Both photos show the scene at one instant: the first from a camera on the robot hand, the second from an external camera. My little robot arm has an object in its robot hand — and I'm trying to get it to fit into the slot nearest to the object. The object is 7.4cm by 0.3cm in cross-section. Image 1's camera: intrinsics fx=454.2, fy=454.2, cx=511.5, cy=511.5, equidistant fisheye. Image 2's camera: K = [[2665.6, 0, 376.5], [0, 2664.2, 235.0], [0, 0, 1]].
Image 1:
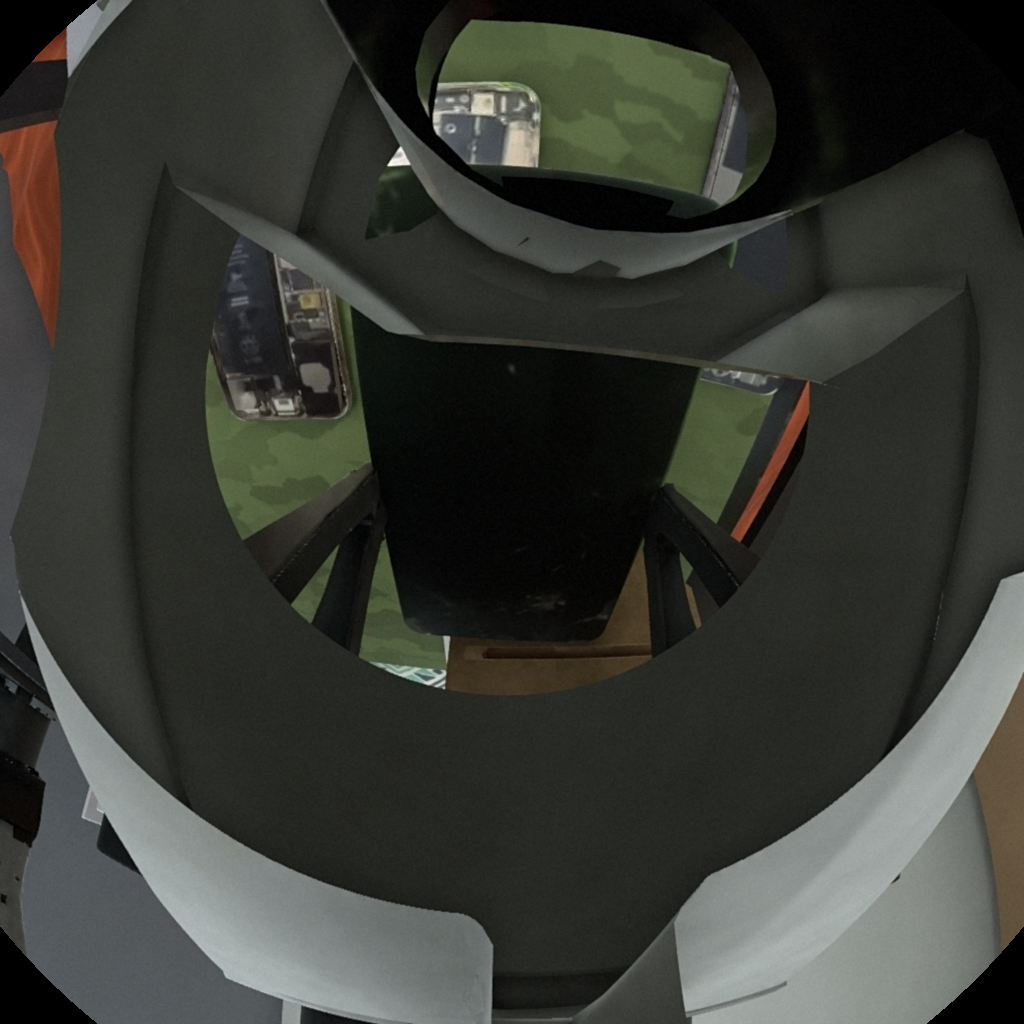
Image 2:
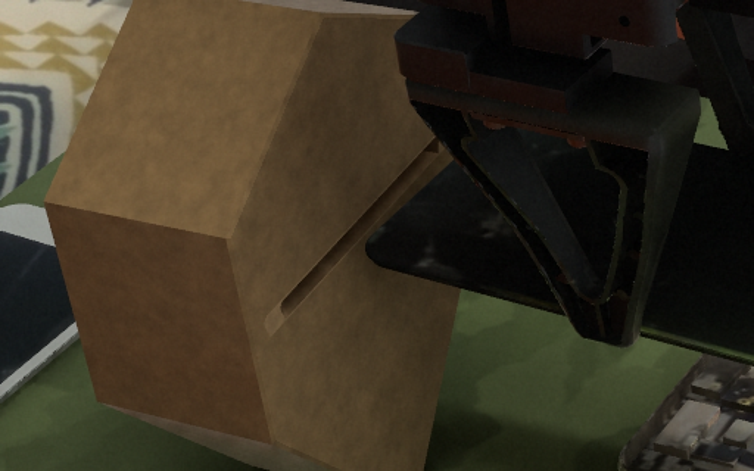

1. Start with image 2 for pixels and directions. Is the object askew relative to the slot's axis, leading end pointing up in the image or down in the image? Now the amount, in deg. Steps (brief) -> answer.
Leading end at (436, 179)
50 mm back along its center line: (607, 220)
If it were straight, that would be at (615, 211)
The difference has a component of 10.3 px down in the image
At about 4.17 px/mm, that's 10.3 / 4.17 = 2.5 mm
Its tail end leans asin(2.5 / 50) = 3° that way, so its leading end points up in the image
Final answer: 3° up

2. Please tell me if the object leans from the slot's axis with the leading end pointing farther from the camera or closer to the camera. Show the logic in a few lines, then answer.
If it were straight, the object would be seen about 62° from end-on
It's seen about 58° from end-on
Its tail end leans 62 - 58 = 4° closer to the camera, so its leading end points farther from the camera
Final answer: farther

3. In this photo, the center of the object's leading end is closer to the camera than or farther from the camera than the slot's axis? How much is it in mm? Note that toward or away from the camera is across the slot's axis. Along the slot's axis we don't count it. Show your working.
Image 2: leading end at (436, 179), slot at (363, 224)
Image 1: leading end at (503, 637), slot at (582, 652)
Let g be the gap along the axis, d the offset away from image 2's camera, and s the offset downward in image 2
s ≈ -14.2 mm
In image 2 it looks 15.7 mm out along the axis: 0.87 g + 0.5 d + 0.01 s = 15.7
In image 1 it looks -30.3 mm across the axis (right is positive): -0.92 d + 0.38 s = -30.3
Solving: g = 2.7 mm, d = 27.1 mm
Final answer: 27.1 mm farther

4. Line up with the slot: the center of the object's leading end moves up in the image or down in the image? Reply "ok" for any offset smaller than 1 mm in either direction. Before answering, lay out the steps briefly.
Leading end at (436, 179), slot at (363, 224)
Gap along the axis ≈ 2.8 mm
Pushed straight in, it lands at (426, 177)
Its miss has a component of 57.8 px up in the image
Scale that way ≈ 4.06 px/mm
Offset = 57.8 / 4.06 = 14.2 mm
Final answer: down
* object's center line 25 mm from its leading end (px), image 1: (507, 601)
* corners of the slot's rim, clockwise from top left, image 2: (436, 135), (439, 151), (283, 321), (279, 304)
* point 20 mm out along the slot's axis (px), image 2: (434, 238)
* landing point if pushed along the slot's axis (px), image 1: (503, 641)

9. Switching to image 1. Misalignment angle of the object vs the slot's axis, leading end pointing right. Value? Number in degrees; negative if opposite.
-5

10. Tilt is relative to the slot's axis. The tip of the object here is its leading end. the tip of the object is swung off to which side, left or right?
left

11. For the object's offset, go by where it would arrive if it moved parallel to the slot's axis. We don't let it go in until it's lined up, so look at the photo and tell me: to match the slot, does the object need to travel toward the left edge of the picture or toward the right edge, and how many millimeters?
Toward the right edge, 30.3 mm

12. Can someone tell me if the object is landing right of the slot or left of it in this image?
It's landing left of it.
